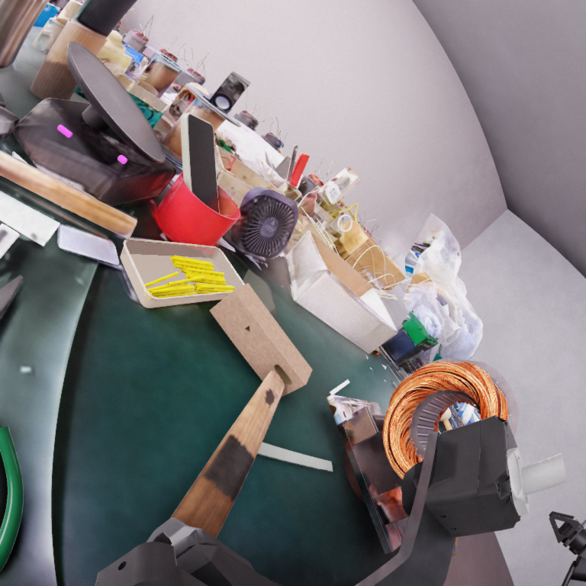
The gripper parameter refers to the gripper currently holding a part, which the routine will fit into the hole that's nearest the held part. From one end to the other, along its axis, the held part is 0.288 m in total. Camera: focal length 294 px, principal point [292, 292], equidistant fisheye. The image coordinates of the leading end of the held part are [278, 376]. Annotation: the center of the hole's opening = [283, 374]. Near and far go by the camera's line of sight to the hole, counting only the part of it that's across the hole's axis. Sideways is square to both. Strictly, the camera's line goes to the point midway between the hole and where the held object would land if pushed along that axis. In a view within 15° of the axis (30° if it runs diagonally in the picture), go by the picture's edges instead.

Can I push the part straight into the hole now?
No. Tilt the part's back end 2.1° to the left and 2.6° further from the camera, pivoting on its leading end. Move the part 2.6 mm to the right and 2.1 mm nearer to the camera. Then push it straight in.
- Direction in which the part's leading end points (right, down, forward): [0.21, -0.22, 0.95]
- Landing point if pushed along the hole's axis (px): [279, 374]
